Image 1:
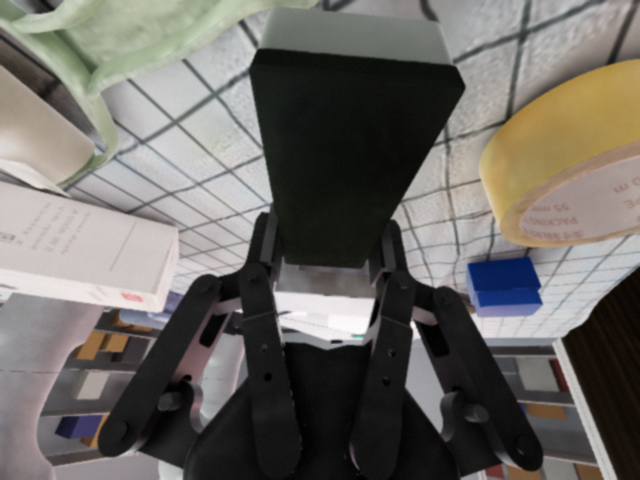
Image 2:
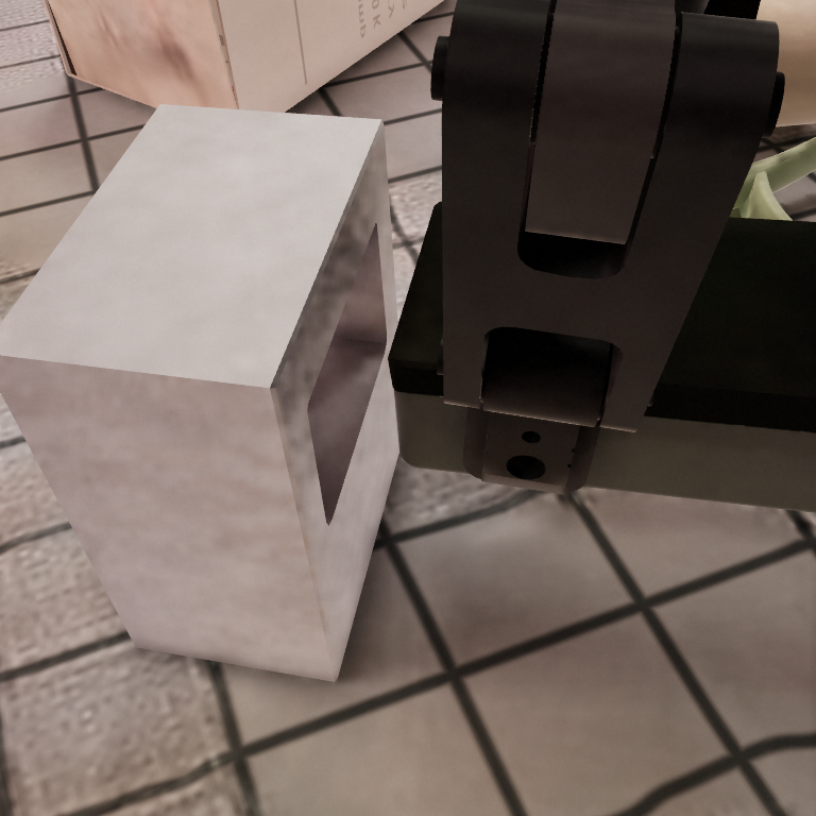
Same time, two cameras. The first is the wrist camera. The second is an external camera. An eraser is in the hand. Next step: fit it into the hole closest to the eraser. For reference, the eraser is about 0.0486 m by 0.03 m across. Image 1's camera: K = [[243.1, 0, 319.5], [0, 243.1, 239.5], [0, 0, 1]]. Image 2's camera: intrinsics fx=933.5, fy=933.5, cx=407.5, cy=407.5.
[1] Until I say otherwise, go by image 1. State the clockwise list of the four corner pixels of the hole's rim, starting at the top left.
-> (300, 224), (374, 230), (377, 276), (295, 269)

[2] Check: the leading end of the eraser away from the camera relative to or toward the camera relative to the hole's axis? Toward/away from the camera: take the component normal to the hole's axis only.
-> Toward

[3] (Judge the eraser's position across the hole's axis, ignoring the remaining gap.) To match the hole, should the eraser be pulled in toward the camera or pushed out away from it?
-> Pushed out

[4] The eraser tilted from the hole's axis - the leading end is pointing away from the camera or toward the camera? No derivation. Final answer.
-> Away

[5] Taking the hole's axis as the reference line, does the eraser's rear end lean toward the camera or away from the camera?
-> Toward

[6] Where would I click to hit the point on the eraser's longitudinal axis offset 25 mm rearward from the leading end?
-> (327, 225)

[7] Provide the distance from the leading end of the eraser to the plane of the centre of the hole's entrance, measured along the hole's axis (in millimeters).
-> 10.8

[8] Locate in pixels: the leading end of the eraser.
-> (324, 245)

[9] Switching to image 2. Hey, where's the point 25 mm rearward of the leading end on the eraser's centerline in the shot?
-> (540, 340)

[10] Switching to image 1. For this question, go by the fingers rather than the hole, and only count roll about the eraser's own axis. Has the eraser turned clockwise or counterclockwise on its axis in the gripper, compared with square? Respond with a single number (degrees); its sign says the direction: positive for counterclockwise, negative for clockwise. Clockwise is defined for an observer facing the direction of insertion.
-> 0

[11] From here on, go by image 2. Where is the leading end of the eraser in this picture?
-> (415, 329)

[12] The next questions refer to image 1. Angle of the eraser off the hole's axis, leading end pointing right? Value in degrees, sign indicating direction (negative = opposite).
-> 0

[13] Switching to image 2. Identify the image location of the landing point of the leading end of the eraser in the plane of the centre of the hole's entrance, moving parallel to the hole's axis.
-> (362, 323)

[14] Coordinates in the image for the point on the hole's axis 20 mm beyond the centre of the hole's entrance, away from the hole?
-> (452, 383)

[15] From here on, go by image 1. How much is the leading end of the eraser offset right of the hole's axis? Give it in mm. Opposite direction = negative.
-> -8.8

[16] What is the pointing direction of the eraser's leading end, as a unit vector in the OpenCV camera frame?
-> [-0.06, 0.47, 0.88]

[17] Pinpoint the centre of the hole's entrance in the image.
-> (337, 249)

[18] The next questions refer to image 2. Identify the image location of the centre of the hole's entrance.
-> (353, 371)

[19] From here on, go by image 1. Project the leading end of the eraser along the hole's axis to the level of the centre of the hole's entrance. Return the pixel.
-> (323, 253)
